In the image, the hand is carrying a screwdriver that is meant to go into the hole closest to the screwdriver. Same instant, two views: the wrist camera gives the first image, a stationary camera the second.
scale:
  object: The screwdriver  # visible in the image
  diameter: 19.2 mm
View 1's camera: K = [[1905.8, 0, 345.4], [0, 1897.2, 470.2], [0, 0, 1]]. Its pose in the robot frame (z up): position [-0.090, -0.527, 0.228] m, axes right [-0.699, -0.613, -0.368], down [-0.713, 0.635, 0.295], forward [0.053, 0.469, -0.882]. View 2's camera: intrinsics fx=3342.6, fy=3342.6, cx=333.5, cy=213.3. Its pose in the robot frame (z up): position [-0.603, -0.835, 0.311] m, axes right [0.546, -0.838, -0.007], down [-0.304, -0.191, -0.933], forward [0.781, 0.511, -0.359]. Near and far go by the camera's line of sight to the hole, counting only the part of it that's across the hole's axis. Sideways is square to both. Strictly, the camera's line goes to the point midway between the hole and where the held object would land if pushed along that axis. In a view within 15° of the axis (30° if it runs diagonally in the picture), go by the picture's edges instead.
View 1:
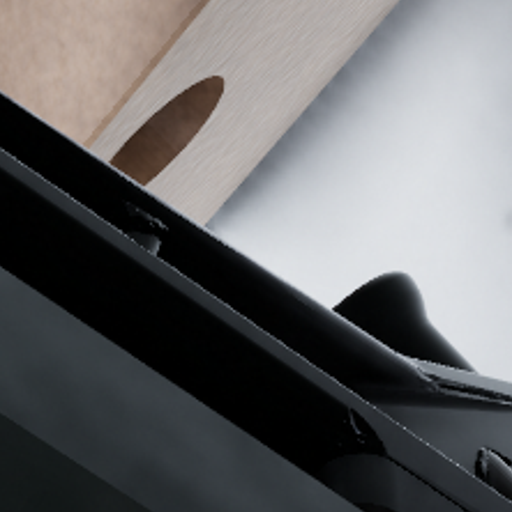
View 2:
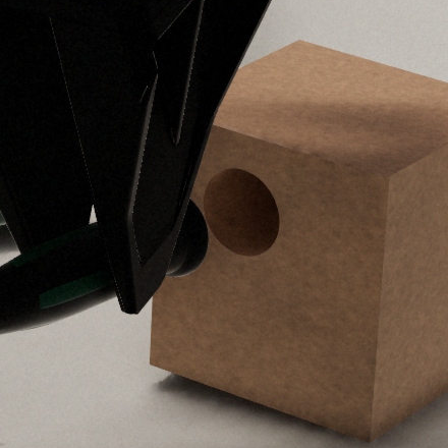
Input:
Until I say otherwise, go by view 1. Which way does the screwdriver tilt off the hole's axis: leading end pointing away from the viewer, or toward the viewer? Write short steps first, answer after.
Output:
If it were straight, the screwdriver would be seen about 84° from end-on
It's seen about 79° from end-on
Its rear end leans 84 - 79 = 5° toward the viewer, so its leading end points away from the viewer
Answer: Away

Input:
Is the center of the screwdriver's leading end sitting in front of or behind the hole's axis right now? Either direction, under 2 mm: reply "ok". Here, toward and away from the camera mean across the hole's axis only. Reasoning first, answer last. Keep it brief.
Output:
View 1: leading end at (329, 326), hole at (155, 146)
View 2: leading end at (175, 230), hole at (241, 212)
Let g be the gap along the axis, d the offset away from view 1's camera, and s the offset to the right in view 1
s ≈ -0.4 mm
In view 1 it looks 25.1 mm out along the axis: 0.97 g + 0.24 d = 25.1
In view 2 it looks -3.2 mm across the axis (down is positive): 0.51 d + 0.86 s = -3.2
Solving: g = 27.3 mm, d = -5.6 mm
Answer: In front

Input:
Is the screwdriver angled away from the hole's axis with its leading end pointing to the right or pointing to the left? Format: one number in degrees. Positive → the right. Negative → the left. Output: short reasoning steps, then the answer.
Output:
Leading end at (329, 326)
10 mm back along its center line: (395, 397)
If it were straight, that would be at (397, 396)
The difference has a component of 2.0 px to the left
At about 9.84 px/mm, that's 2.0 / 9.84 = 0.2 mm
Its rear end leans asin(0.2 / 10) = 1° that way, so its leading end points to the right
Answer: +1
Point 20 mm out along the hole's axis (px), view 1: (287, 279)
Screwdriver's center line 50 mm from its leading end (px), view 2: (33, 289)
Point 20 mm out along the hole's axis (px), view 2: (188, 240)
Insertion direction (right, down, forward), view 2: [0.55, -0.30, 0.78]
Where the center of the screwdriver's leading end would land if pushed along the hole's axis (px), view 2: (248, 192)
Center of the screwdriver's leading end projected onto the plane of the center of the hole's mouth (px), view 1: (143, 139)

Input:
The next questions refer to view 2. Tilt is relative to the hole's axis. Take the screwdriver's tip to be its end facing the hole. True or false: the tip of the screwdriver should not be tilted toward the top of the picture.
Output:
False

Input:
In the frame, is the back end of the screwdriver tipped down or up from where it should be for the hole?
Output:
up
